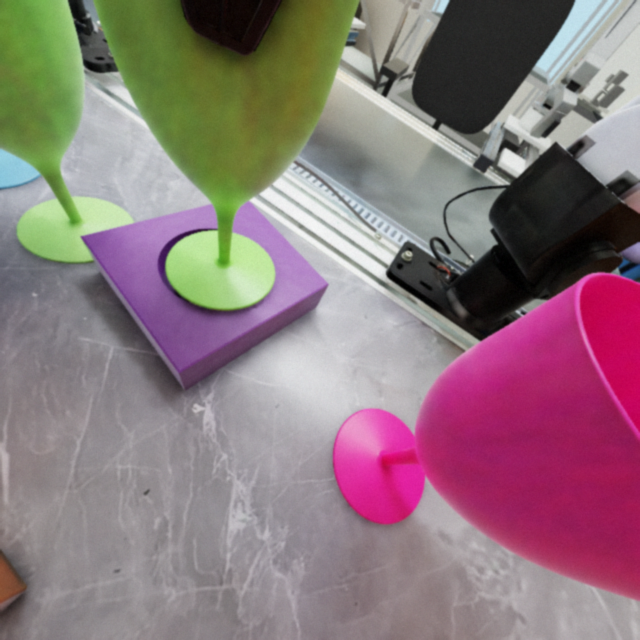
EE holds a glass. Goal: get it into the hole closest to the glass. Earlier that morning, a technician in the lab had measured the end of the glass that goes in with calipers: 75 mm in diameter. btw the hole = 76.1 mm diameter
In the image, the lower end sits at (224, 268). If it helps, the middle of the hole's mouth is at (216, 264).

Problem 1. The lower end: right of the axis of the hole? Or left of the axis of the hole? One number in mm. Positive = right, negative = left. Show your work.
Lower end at (224, 268), hole at (216, 264)
Gap along the axis ≈ 2.2 mm
Pushed straight in, it lands at (224, 270)
Its miss has a component of 7.3 px right
Scale that way ≈ 1.44 px/mm
Offset = 7.3 / 1.44 = 5.1 mm
Final answer: 5.1
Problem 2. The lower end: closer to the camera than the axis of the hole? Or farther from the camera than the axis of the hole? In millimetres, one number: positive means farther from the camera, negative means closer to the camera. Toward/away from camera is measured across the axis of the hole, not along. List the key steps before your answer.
Lower end at (224, 268), hole at (216, 264)
Gap along the axis ≈ 2.2 mm
Pushed straight in, it lands at (224, 270)
Its miss has a component of 4.8 px closer to the camera
Scale that way ≈ 1.04 px/mm
Offset = 4.8 / 1.04 = 4.6 mm
Final answer: -4.6
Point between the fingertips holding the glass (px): (224, 5)
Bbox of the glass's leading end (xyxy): [166, 232, 274, 310]
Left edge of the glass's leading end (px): (165, 264)
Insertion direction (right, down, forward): [-0.31, 0.50, 0.81]
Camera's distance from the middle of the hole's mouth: 21.5 cm
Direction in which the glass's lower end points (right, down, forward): [-0.31, 0.51, 0.80]
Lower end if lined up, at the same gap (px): (216, 262)
